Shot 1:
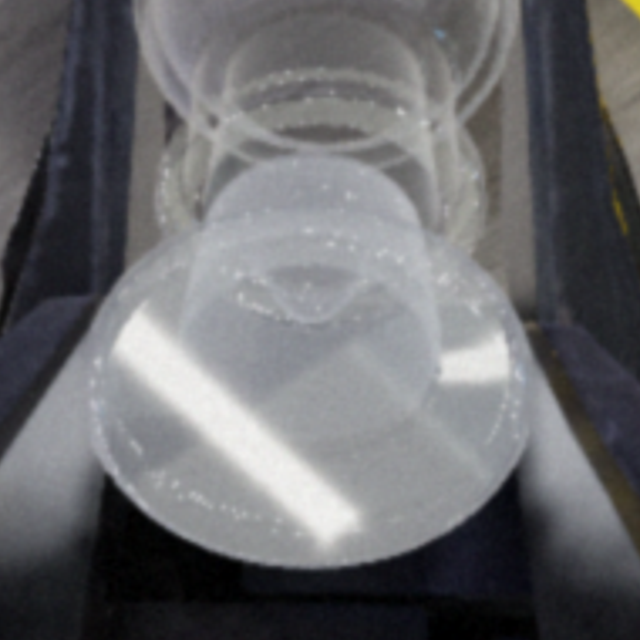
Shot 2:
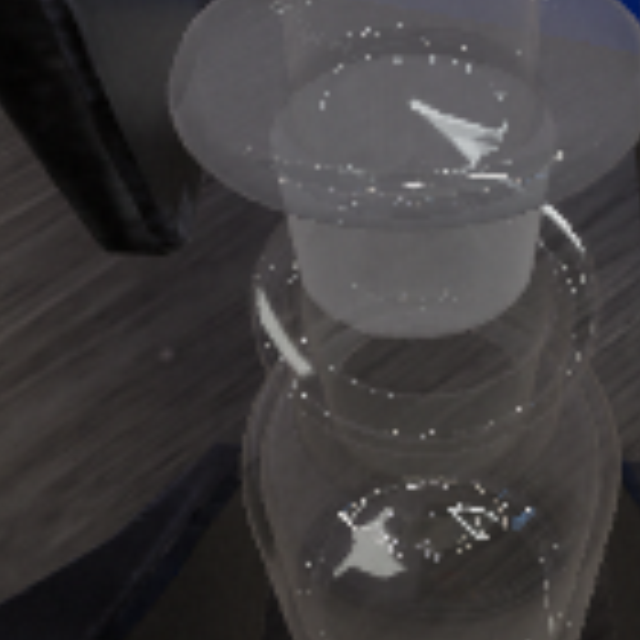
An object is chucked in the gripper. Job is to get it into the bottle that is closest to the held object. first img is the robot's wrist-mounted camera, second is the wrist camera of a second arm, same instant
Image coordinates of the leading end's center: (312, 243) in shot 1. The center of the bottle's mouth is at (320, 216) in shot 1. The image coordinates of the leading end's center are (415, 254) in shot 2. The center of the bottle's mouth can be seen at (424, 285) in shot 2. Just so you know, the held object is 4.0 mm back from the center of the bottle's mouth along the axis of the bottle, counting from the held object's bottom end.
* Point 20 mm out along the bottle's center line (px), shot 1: (317, 382)
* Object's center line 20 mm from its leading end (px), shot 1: (308, 390)
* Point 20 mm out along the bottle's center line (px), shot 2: (420, 131)
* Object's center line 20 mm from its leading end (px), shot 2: (412, 66)
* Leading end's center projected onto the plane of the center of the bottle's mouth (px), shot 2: (416, 281)
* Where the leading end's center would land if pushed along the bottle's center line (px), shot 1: (313, 213)
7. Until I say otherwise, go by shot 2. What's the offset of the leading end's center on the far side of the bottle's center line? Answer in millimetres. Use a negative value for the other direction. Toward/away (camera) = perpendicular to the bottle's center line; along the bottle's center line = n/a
0.5
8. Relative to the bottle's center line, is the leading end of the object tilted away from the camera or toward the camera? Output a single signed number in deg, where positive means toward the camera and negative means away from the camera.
9
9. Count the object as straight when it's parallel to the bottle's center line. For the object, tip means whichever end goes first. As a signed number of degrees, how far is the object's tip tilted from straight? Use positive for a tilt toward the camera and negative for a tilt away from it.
+9°
